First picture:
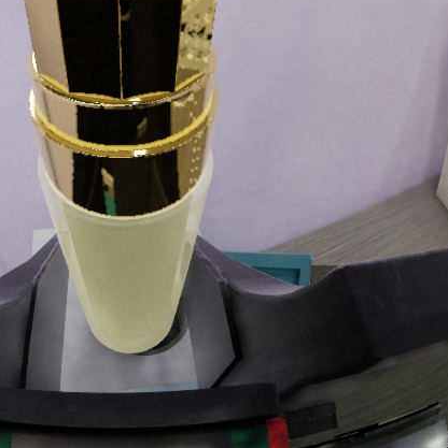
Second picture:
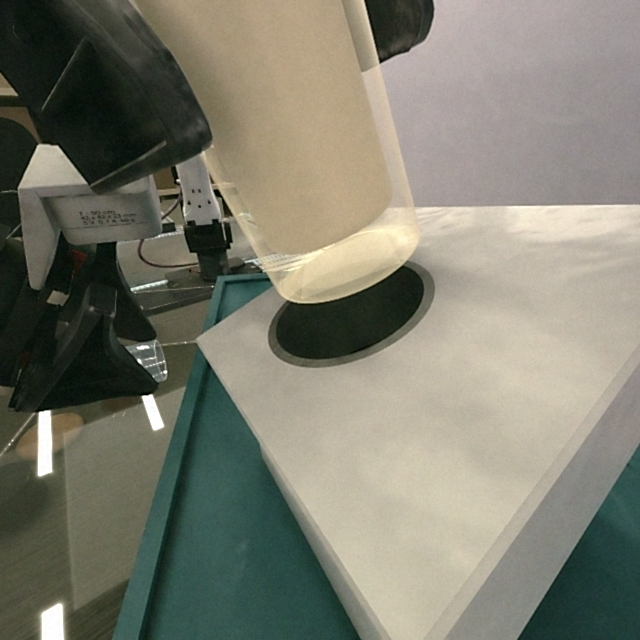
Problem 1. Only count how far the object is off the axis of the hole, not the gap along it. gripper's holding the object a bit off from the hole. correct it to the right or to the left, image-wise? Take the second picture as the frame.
to the left

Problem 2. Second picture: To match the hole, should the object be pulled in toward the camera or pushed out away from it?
Pulled in
